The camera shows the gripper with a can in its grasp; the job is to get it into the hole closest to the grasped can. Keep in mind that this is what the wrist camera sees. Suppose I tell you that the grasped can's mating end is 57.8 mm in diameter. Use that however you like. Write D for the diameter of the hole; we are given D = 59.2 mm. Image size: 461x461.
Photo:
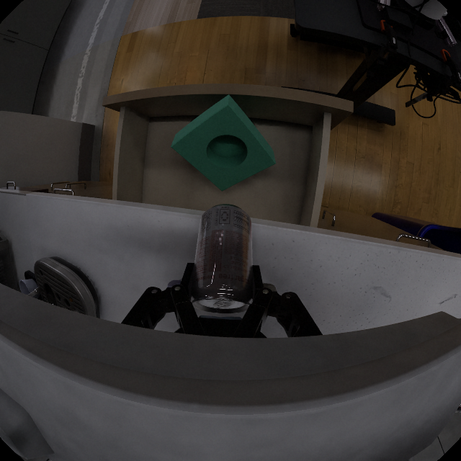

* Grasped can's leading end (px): (226,216)
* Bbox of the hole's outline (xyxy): [206, 134, 247, 167]
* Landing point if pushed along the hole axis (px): (228,160)
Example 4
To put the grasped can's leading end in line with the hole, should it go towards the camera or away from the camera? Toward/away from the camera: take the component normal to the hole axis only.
Towards
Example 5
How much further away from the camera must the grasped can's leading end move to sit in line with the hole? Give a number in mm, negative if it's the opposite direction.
-15.1
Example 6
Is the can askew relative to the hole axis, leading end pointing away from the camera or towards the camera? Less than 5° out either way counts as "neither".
neither
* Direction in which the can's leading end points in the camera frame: [0.03, -0.82, 0.57]
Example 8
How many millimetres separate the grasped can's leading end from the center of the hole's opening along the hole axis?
Unclear at this size: about 96 to 129 mm. A closer look would settle it.
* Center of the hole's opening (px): (226,152)
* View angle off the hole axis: 35°
